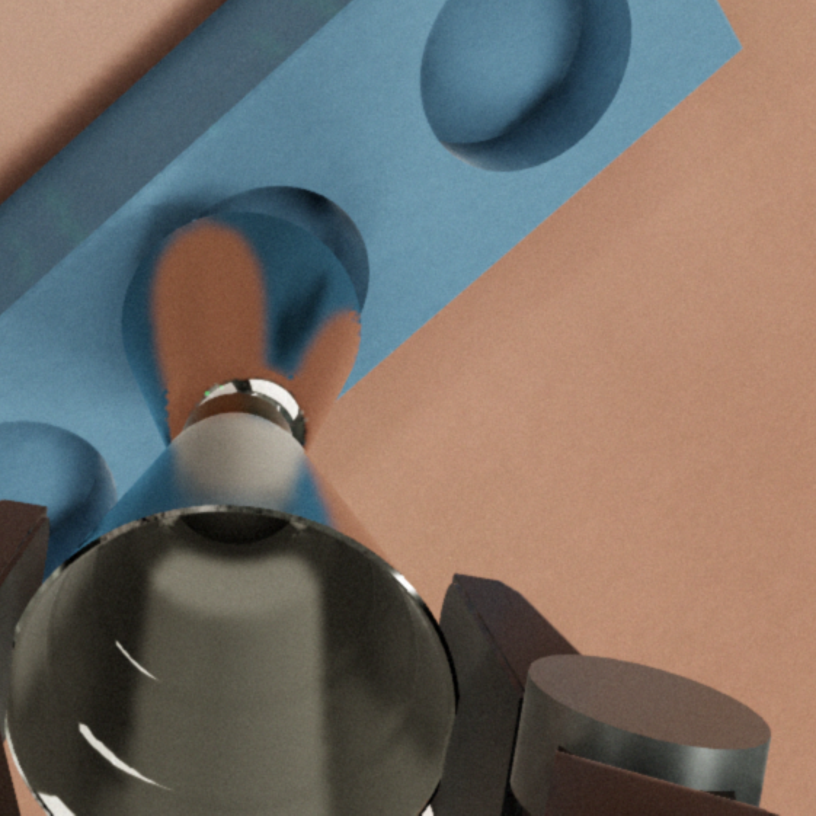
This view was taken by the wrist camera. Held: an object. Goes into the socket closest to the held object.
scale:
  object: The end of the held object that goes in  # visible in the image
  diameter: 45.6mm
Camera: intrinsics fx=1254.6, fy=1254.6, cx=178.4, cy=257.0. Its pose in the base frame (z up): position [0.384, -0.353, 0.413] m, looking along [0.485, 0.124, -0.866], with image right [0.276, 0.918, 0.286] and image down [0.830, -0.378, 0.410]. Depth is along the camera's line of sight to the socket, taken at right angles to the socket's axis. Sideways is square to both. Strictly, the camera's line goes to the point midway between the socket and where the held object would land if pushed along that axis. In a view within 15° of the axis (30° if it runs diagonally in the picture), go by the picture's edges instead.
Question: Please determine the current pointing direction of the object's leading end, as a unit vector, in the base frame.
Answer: [0.25, 0.28, -0.93]
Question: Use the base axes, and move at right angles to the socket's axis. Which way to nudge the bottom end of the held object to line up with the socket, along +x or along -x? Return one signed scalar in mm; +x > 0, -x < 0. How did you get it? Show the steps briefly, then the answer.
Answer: Move right ≈ 7.4 mm, along [-0.29, 0.96, 0.00]
Move farther from the camera ≈ 8.5 mm, along [0.96, 0.29, 0.00]
x: 7.4 × -0.29 + 8.5 × 0.96 = 6.0 mm
=> 6.0
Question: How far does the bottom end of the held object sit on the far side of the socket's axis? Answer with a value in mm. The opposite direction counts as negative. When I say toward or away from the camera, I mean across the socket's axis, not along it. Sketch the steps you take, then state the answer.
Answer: Leading end at [240, 327], socket at [262, 294]
Gap along the axis ≈ 17.3 mm
Pushed straight in, it lands at [212, 287]
Its miss has a component of 35.0 px closer to the camera
Scale that way ≈ 4.12 px/mm
Offset = 35.0 / 4.12 = 8.5 mm
=> -8.5
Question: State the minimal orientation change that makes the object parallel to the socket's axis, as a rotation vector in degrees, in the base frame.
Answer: [-16, 14, 0]
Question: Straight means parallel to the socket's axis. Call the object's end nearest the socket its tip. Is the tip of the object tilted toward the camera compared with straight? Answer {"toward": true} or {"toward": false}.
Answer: {"toward": false}
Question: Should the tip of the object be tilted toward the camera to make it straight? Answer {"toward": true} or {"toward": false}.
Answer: {"toward": true}
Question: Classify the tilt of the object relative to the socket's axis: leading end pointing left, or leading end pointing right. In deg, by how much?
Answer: Right, 11 degrees
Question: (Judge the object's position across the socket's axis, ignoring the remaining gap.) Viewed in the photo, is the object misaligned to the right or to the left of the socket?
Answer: Left
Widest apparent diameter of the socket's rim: 232 px
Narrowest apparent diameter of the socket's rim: 193 px
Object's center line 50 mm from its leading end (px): [237, 436]
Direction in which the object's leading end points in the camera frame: [0.06, -0.28, 0.96]
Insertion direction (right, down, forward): [-0.29, -0.41, 0.87]
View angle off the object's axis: 20 degrees
